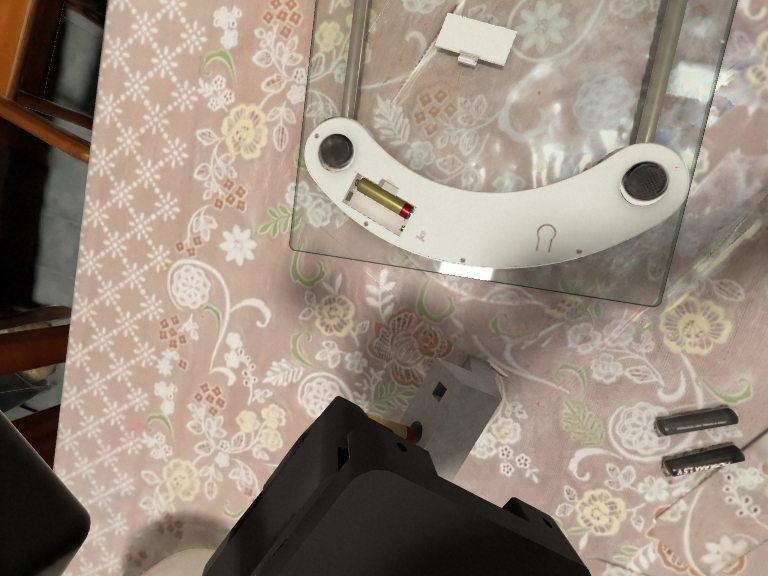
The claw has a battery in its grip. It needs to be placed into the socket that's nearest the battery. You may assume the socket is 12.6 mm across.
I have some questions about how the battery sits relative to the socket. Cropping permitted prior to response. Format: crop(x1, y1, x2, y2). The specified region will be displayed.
crop(350, 400, 450, 500)
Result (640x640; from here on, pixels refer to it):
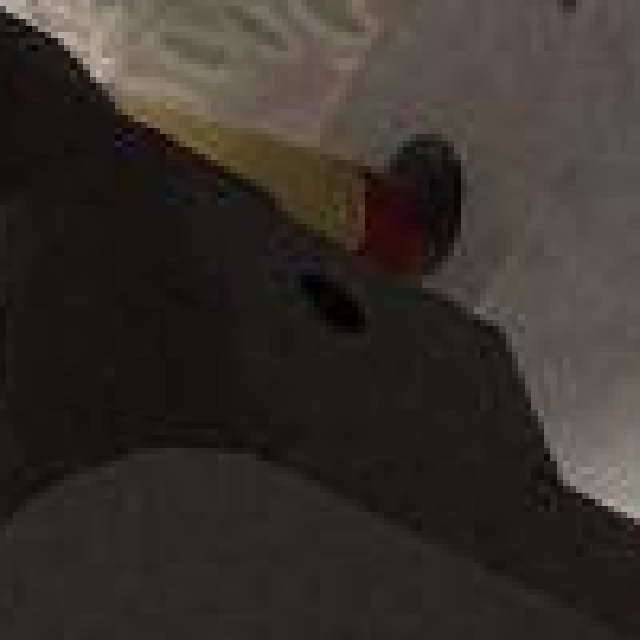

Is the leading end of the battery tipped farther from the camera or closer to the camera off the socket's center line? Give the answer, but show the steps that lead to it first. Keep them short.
If it were straight, the battery would be seen about 53° from end-on
It's seen about 45° from end-on
Its rear end leans 53 - 45 = 8° closer to the camera, so its leading end points farther from the camera
Final answer: Farther

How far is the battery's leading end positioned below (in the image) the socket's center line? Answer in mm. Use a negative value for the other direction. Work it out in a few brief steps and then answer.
Leading end at (386, 236), socket at (418, 207)
Gap along the axis ≈ 2.7 mm
Pushed straight in, it lands at (411, 243)
Its miss has a component of 37.1 px down in the image
Scale that way ≈ 12.08 px/mm
Offset = 37.1 / 12.08 = 3.1 mm
Final answer: +3.1
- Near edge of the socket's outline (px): (461, 219)
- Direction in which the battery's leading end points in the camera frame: [0.73, 0.43, 0.53]
